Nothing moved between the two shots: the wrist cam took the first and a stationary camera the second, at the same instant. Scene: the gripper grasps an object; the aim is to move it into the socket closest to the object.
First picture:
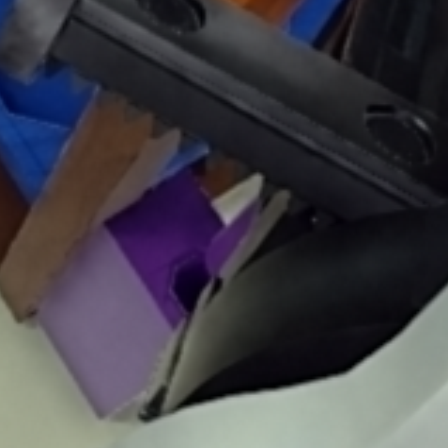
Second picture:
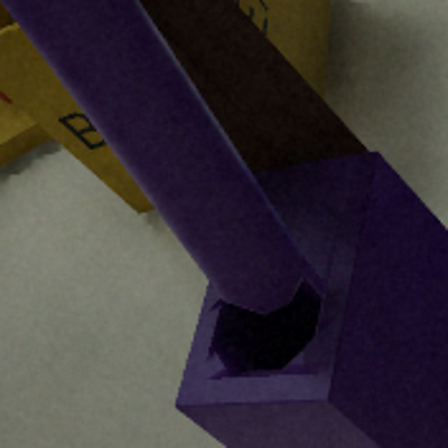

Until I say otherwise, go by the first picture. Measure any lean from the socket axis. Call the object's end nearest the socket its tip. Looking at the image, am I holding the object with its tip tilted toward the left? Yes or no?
Yes
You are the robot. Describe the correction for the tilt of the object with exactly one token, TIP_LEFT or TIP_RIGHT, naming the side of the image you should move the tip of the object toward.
TIP_RIGHT
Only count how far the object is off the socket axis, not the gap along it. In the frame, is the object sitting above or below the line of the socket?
Above
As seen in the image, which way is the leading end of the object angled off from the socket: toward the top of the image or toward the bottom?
bottom
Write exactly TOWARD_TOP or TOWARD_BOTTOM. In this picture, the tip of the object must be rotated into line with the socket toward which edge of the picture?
TOWARD_TOP
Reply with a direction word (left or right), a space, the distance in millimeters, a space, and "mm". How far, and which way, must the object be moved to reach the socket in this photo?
left 2.4 mm
